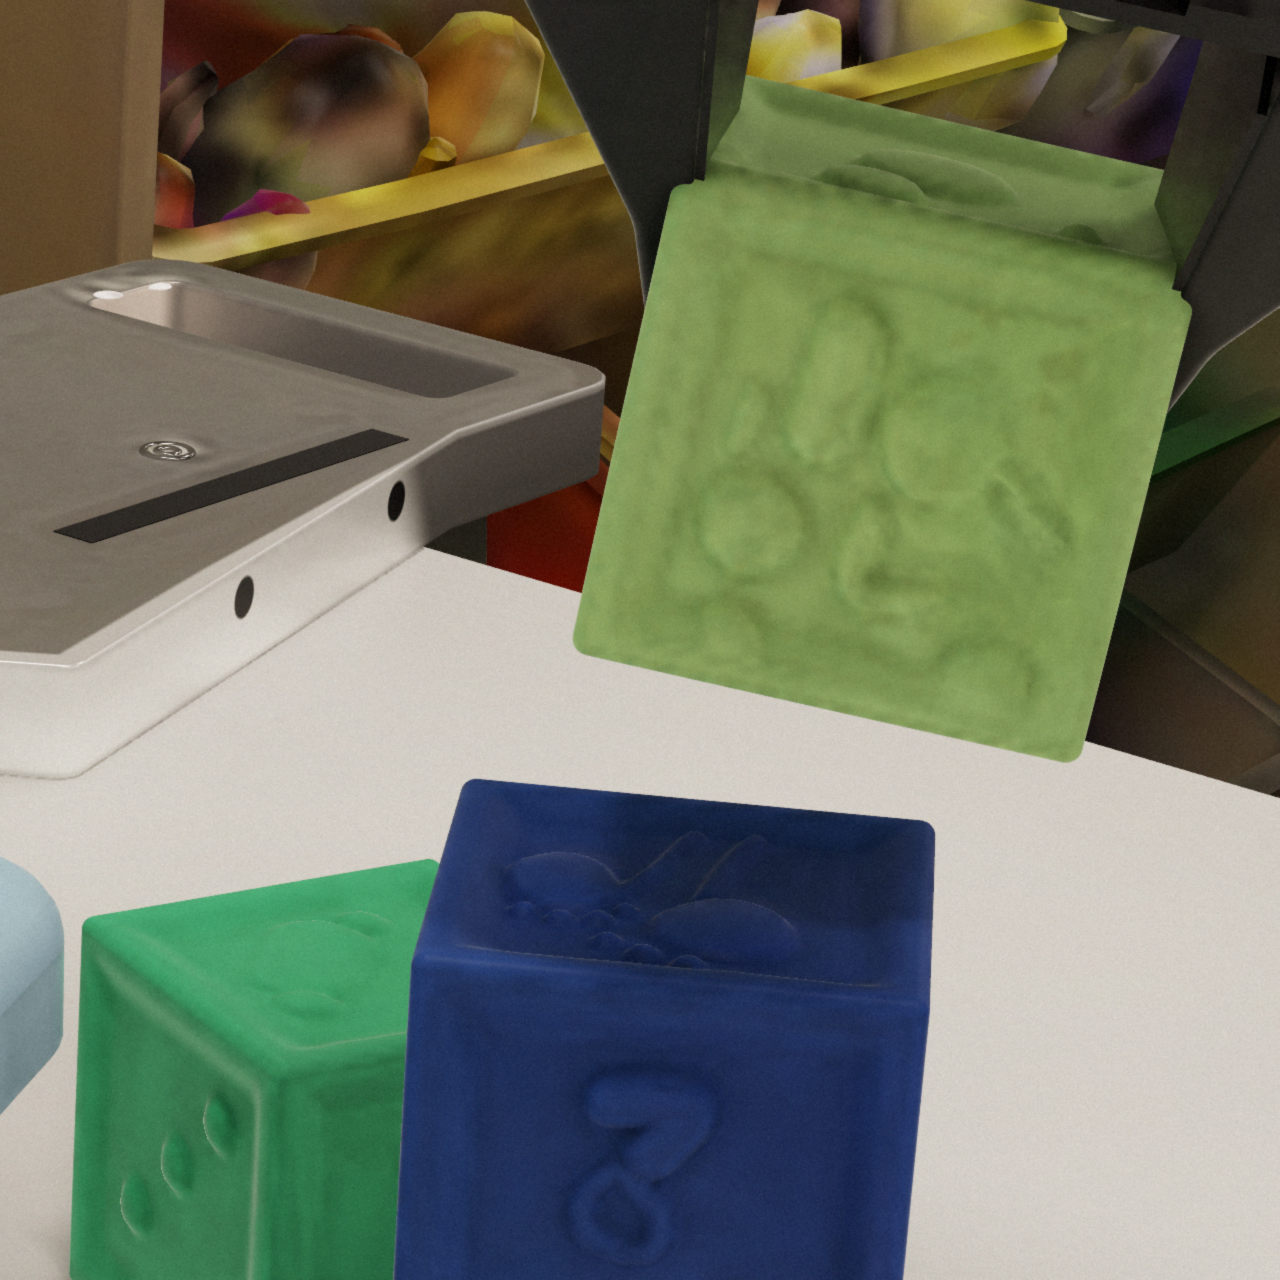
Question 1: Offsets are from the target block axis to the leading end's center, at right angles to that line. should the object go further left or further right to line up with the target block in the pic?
further left

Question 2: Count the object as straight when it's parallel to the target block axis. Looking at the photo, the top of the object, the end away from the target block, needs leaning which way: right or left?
left

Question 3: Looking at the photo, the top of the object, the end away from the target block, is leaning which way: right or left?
right

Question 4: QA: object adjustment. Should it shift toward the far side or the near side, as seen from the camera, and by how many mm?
Near side, 14.1 mm

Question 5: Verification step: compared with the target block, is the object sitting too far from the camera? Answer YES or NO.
YES

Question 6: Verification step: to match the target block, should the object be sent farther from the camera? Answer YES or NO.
NO

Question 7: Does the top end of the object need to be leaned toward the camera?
Yes
